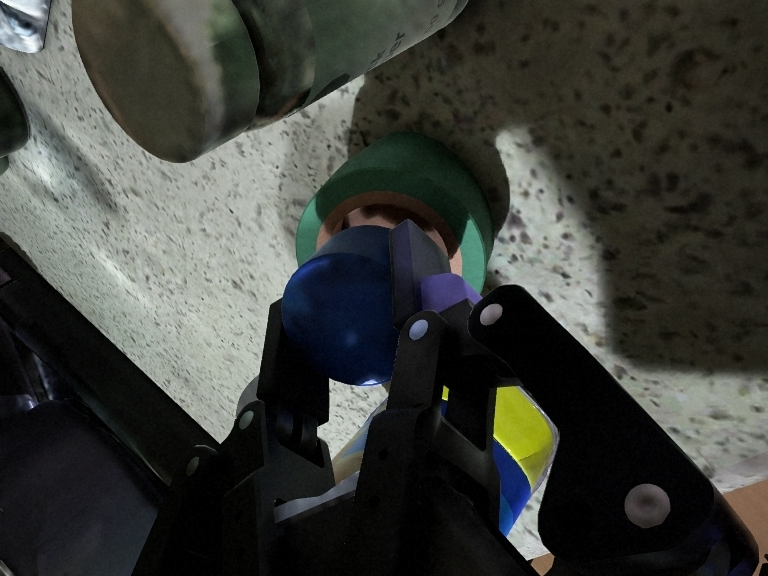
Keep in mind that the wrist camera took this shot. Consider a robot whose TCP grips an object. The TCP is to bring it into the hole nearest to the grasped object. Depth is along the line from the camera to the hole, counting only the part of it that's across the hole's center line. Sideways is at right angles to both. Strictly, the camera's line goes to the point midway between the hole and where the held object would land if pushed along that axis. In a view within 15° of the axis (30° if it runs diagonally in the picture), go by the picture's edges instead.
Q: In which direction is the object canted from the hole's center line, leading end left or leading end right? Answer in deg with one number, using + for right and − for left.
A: 4
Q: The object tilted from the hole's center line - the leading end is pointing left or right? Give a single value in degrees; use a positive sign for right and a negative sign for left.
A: 4
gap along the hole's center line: 0.0183 m
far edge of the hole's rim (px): x=365, y=308
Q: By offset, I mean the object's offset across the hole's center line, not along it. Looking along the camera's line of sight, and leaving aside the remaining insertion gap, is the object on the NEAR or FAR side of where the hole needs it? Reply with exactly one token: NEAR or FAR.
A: NEAR
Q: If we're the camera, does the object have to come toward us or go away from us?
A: away from us
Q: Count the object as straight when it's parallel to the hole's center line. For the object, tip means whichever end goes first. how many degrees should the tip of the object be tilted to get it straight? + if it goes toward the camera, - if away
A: +4°
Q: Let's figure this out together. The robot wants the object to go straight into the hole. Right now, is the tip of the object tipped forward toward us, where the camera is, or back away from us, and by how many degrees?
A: Back away from us, 4 degrees.
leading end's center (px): x=375, y=286
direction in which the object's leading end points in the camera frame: [0.27, -0.40, 0.88]
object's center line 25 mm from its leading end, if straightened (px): x=355, y=328
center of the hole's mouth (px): x=387, y=262
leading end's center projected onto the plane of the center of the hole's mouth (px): x=388, y=260
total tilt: 6 deg
